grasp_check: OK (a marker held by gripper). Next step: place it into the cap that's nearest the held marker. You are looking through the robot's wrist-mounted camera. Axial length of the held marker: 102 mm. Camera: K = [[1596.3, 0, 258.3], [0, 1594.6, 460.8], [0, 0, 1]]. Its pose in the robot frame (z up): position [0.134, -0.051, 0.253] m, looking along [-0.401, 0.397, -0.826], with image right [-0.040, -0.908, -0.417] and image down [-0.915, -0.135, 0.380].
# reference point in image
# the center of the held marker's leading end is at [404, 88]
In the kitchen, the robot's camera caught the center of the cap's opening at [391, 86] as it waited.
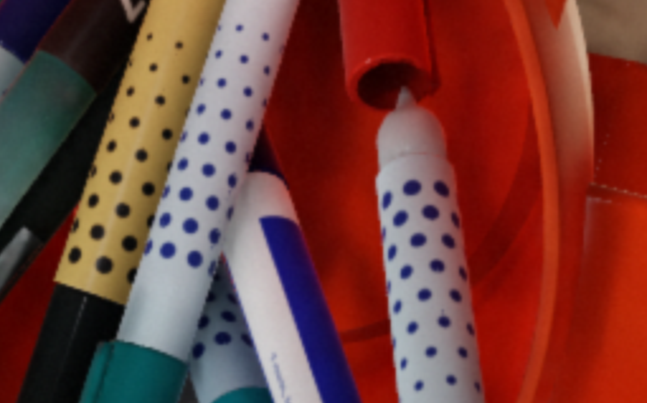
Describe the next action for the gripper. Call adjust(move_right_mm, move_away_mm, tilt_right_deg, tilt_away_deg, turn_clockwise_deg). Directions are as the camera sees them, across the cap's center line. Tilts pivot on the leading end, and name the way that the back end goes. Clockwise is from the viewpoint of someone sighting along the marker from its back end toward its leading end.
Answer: adjust(-1.7, 0.2, 0, 0, 0)

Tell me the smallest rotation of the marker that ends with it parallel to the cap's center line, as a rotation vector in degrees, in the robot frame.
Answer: [0, 0, 0]

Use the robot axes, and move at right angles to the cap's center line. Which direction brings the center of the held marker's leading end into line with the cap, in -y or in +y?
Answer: +y

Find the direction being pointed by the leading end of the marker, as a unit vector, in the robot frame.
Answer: [0.61, 0.35, -0.71]

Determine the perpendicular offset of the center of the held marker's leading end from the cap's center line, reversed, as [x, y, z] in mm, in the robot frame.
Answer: [-0.4, 1.6, 0.5]
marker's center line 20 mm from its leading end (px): [419, 209]
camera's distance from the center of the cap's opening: 21.8 cm
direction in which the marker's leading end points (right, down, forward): [-0.05, -0.88, 0.48]
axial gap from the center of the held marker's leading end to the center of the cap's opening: 0.9 mm
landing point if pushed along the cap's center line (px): [404, 83]
